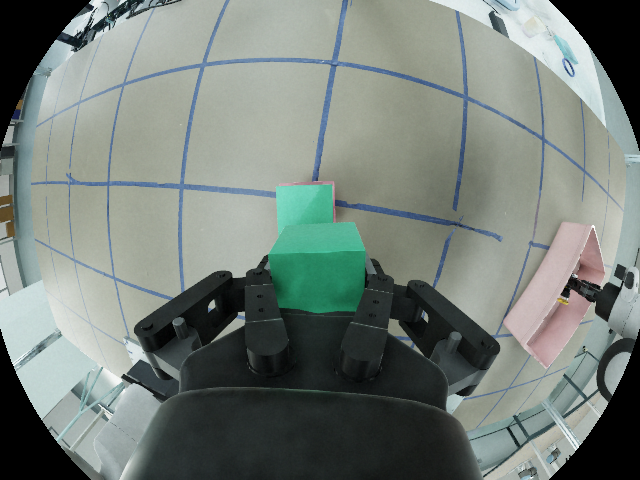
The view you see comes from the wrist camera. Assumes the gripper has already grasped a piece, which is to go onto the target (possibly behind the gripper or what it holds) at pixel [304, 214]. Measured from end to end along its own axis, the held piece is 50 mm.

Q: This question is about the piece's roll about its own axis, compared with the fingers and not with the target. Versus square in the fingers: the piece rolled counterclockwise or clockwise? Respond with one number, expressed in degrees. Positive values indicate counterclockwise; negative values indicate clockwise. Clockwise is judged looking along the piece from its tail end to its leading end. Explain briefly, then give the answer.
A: Across its leading end, its midline runs from x=288, y=255 to x=354, y=252
Square in the fingers, that would run from x=288, y=252 to x=354, y=255
So it's rolled about 6° counterclockwise
Answer: 6
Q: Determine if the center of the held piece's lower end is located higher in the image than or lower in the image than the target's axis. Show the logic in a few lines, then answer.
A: Leading end at x=321, y=254, target at x=304, y=214
Gap along the axis ≈ 30.8 mm
Pushed straight on, it lands at x=322, y=243
Its miss has a component of 29.2 px down in the image
Scale that way ≈ 1.16 px/mm
Offset = 29.2 / 1.16 = 25.2 mm
Answer: lower
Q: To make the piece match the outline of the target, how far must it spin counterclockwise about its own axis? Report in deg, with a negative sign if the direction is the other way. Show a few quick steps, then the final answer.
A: Across its leading end, its midline runs from x=288, y=255 to x=354, y=252
Matched to the target, that would run from x=288, y=254 to x=354, y=253
So it's rolled about 2° counterclockwise
Answer: -2
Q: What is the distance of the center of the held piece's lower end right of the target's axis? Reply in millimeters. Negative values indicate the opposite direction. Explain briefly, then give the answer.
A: Leading end at x=321, y=254, target at x=304, y=214
Gap along the axis ≈ 30.8 mm
Pushed straight on, it lands at x=322, y=243
Its miss has a component of 17.7 px right
Scale that way ≈ 1.18 px/mm
Offset = 17.7 / 1.18 = 15.0 mm
Answer: 15.0
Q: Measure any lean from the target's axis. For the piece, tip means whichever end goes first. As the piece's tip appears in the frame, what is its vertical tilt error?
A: Tip tilted up
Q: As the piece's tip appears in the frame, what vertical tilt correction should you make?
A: Tip tilted down
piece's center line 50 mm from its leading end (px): x=319, y=292
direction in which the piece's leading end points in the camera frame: [0.03, -0.35, 0.94]
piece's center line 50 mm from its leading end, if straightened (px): x=318, y=281
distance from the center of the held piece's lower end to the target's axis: 29.3 mm
